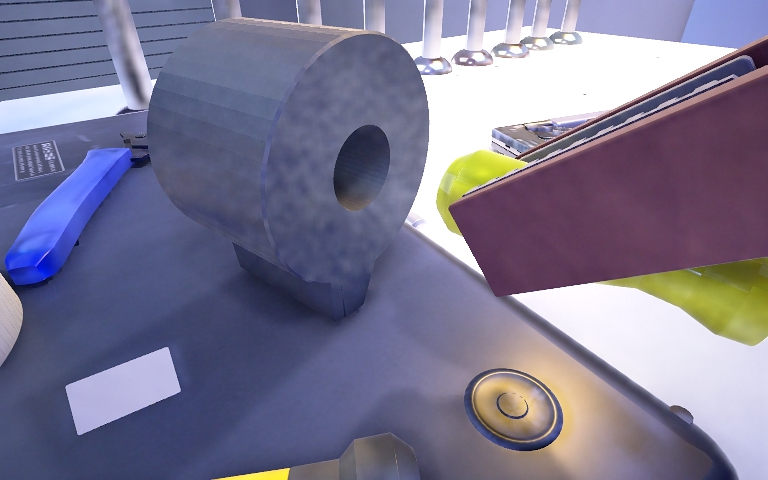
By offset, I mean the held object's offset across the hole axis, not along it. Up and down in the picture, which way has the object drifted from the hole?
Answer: Up
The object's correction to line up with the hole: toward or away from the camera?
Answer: Toward
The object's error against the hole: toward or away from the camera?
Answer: Away
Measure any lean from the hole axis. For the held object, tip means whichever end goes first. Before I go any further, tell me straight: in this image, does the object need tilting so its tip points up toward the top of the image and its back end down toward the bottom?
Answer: No
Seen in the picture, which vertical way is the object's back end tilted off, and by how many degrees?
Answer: Down, 3°
